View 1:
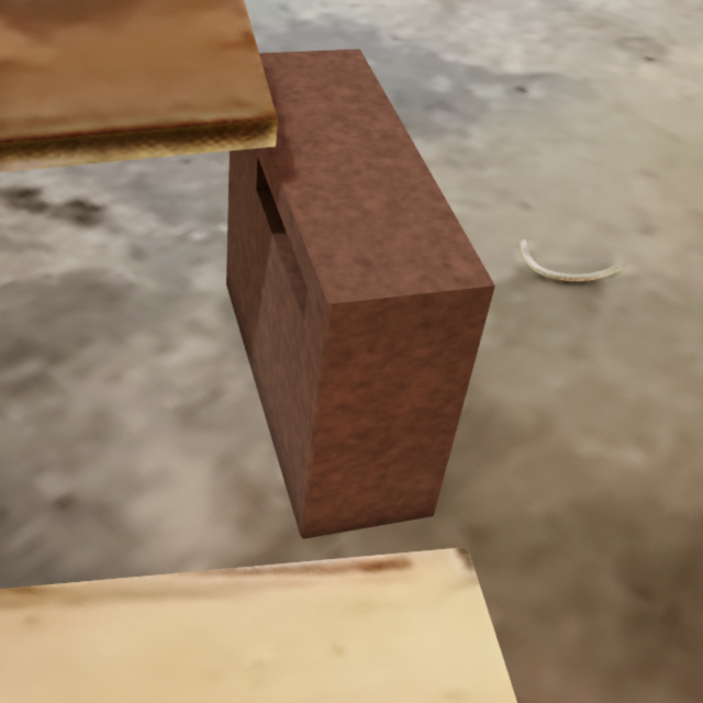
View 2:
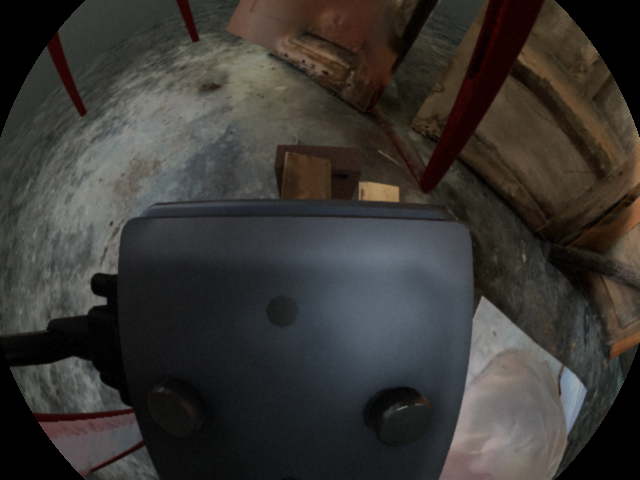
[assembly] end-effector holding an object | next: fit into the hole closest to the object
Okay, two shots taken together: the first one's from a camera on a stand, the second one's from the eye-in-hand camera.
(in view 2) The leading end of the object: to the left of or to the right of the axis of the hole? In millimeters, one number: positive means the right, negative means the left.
-19
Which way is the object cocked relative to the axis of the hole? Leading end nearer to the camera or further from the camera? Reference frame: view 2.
nearer
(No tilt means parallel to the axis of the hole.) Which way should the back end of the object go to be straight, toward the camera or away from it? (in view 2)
Toward the camera, by 2°.
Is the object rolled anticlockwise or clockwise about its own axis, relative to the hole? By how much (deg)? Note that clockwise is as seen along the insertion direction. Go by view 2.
12° clockwise
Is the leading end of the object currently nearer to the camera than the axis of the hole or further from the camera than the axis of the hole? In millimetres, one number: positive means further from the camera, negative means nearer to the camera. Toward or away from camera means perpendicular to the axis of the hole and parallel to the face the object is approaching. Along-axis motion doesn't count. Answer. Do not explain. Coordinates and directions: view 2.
-32
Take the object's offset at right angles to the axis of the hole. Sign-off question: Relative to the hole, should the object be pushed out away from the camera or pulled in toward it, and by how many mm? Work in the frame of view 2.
Out away from the camera, 32 mm
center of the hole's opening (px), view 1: [279, 234]
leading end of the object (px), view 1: [257, 55]
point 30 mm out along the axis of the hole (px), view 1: [136, 247]
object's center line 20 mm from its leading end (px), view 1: [159, 63]
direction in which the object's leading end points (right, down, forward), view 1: [0.96, -0.15, 0.24]
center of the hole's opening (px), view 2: [326, 175]
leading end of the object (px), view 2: [308, 157]
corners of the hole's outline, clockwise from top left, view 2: [305, 172], [348, 174], [346, 179], [305, 177]
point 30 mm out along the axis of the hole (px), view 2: [326, 199]
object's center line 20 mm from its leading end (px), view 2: [307, 174]
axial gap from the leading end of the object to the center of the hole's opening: 2 mm
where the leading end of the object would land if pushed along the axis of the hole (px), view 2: [308, 156]
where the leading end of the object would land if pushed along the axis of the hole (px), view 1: [265, 55]
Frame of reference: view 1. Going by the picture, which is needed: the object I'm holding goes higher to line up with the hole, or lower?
lower
